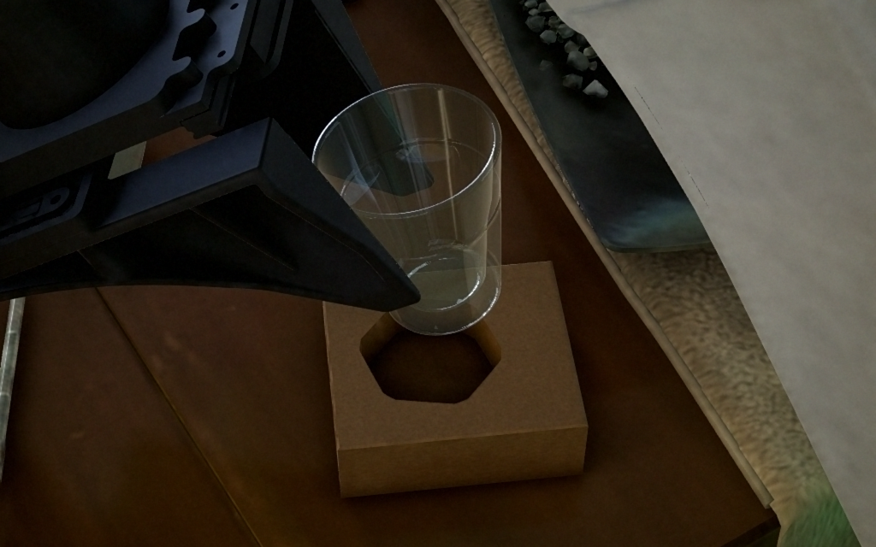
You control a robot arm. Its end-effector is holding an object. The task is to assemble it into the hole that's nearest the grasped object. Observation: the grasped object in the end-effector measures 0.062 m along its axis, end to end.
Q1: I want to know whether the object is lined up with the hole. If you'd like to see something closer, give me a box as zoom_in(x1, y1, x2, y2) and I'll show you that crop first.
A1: zoom_in(220, 47, 720, 547)
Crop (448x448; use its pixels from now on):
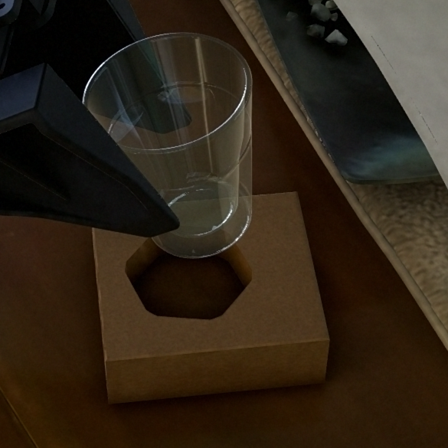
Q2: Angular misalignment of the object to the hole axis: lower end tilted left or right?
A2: Right
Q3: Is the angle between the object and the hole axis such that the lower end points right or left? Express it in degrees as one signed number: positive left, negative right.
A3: -10
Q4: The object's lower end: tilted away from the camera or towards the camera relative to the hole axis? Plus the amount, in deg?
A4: Towards, 1°
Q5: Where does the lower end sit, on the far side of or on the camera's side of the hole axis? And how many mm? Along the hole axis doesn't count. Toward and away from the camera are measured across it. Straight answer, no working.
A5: Camera's side, 4 mm
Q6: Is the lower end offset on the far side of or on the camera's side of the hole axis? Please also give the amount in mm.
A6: Camera's side, 4 mm
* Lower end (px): (200, 220)
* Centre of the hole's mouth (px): (188, 271)
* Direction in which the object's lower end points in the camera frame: [0.18, 0.66, 0.73]
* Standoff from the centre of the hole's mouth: 33 mm
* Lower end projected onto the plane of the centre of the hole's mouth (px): (200, 279)
